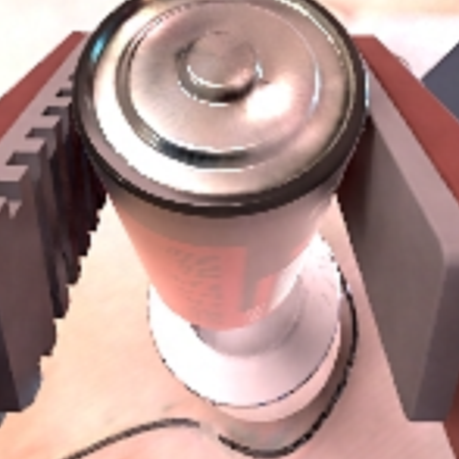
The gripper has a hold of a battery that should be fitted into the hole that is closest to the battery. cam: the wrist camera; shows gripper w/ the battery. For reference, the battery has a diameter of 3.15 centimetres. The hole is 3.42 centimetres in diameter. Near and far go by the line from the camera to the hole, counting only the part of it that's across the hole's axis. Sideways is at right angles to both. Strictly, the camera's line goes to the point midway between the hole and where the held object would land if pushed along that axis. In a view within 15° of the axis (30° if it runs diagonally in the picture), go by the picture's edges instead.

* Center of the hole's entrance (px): (241, 286)
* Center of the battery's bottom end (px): (222, 240)
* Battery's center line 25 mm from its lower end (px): (221, 189)
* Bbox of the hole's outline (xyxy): [182, 226, 301, 357]
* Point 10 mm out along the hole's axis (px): (235, 275)
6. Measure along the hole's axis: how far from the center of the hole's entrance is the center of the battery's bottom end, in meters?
Unclear at this size: probably 0.0440 to 0.0610 m. A closer look would help.
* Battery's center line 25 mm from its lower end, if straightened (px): (196, 183)
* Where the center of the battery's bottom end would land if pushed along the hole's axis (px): (253, 306)
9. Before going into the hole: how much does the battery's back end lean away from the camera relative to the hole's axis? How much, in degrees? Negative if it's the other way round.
-7
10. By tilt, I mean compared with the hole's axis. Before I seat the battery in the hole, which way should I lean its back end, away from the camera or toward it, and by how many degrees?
Away from the camera, by 7 degrees.
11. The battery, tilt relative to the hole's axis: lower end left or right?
Left
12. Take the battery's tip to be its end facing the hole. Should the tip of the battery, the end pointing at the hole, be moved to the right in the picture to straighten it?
Yes
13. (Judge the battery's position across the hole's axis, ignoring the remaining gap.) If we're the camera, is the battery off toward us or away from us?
toward us
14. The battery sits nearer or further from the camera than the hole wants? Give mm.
Nearer, 6.0 mm.
